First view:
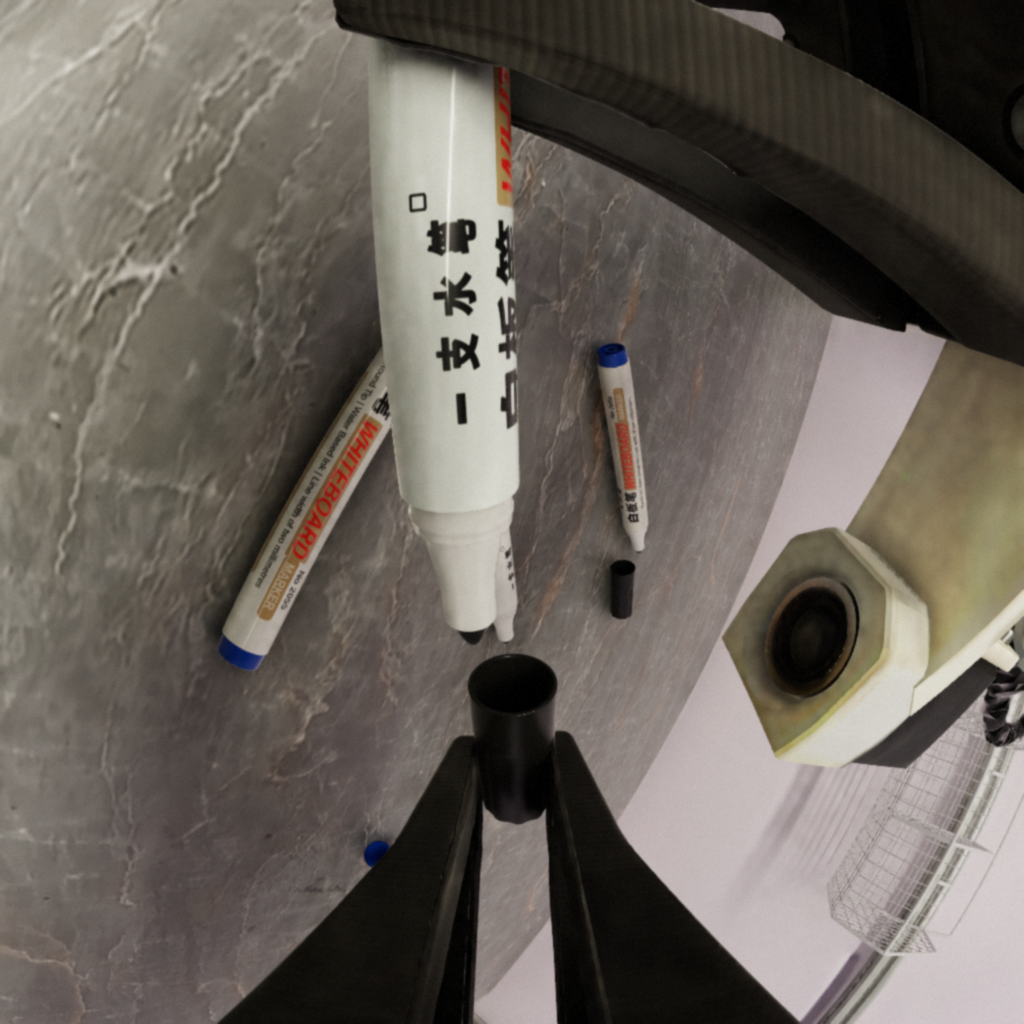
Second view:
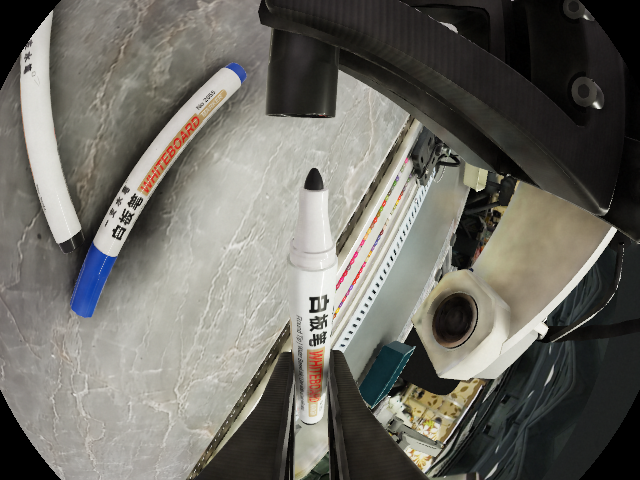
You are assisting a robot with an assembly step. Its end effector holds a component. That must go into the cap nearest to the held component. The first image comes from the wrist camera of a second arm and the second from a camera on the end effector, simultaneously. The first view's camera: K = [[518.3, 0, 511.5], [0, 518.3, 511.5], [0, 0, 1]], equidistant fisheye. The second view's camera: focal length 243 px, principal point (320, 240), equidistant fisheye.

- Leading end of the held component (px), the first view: (473, 643)
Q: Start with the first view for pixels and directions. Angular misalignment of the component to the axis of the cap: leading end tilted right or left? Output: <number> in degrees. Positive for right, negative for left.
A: 0
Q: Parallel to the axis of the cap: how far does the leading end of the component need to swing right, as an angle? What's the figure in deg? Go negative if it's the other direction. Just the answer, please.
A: 0
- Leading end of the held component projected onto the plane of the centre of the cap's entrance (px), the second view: (317, 117)
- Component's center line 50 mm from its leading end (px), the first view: (444, 247)
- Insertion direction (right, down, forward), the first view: [0.03, 0.90, 0.44]
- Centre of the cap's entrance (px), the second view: (300, 116)
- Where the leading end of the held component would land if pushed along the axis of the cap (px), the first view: (478, 699)
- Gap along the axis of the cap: 11.5 mm
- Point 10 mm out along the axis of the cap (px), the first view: (510, 633)
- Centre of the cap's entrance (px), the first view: (512, 682)
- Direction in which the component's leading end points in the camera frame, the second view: [0.03, -0.90, -0.44]
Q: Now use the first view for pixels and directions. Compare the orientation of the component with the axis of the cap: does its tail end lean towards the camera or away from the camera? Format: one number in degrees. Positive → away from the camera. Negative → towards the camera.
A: -2
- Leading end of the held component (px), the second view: (314, 167)
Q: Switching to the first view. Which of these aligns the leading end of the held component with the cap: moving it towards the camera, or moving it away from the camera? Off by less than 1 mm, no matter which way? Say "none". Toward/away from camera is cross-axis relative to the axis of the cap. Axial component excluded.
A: Away
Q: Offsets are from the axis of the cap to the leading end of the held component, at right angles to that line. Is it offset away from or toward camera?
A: Toward
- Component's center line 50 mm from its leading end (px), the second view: (311, 326)
